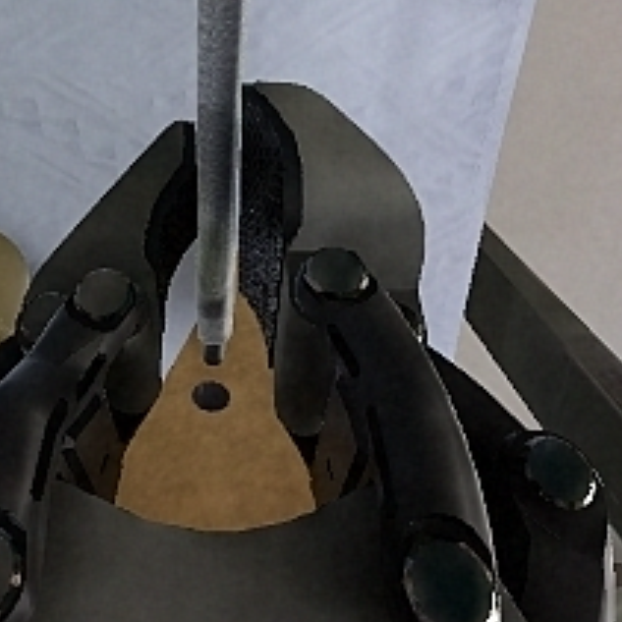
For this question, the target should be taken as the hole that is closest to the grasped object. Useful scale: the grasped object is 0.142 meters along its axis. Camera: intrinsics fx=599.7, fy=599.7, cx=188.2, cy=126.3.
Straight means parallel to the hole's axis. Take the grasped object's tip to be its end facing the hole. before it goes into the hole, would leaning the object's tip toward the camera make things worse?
no
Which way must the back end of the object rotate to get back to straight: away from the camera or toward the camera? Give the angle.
Away from the camera, 9°
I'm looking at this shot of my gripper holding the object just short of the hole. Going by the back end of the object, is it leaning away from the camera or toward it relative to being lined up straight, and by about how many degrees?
Toward the camera, 9°
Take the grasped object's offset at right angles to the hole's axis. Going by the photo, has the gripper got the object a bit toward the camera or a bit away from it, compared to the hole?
A bit away from the camera, 3.8 mm.
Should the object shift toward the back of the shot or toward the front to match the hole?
Toward the front
